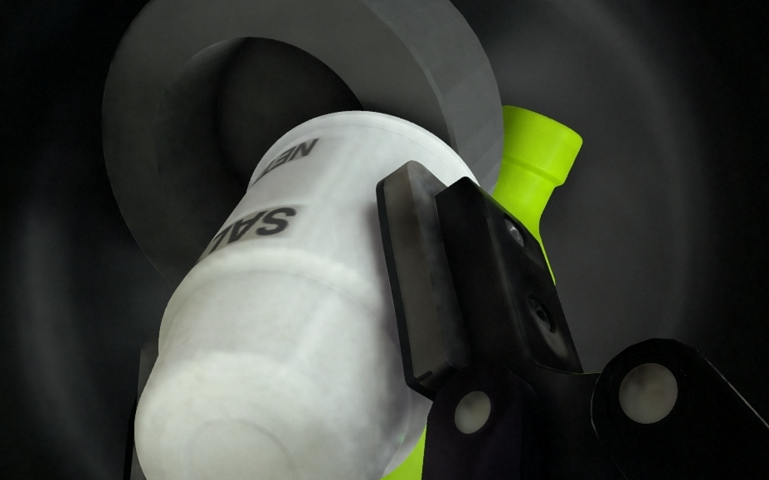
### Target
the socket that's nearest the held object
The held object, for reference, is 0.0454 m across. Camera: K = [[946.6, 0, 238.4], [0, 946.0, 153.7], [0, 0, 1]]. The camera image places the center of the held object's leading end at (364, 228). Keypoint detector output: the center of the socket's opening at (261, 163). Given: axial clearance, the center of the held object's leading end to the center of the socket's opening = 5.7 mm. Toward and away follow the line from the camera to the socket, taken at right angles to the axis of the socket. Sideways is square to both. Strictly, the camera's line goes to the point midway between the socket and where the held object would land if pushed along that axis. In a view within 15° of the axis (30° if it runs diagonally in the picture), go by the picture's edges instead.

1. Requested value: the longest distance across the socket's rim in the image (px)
257 px

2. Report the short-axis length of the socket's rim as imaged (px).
214 px

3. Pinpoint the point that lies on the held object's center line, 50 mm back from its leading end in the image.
(287, 377)

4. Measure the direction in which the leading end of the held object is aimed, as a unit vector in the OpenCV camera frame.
[0.33, -0.34, 0.88]

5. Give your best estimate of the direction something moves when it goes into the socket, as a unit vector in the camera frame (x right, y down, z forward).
[0.49, -0.29, 0.83]

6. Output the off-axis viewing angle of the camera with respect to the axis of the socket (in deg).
34°

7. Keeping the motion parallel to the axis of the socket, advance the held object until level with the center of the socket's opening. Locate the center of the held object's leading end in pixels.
(376, 217)

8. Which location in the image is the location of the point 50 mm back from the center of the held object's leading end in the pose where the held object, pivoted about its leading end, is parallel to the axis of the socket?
(229, 355)

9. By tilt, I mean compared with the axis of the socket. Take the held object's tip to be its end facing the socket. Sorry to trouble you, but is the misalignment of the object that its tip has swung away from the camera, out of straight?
Yes

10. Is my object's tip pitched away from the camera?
Yes.

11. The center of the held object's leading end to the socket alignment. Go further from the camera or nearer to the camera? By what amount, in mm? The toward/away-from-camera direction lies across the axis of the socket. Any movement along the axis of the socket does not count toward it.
Further, 13 mm
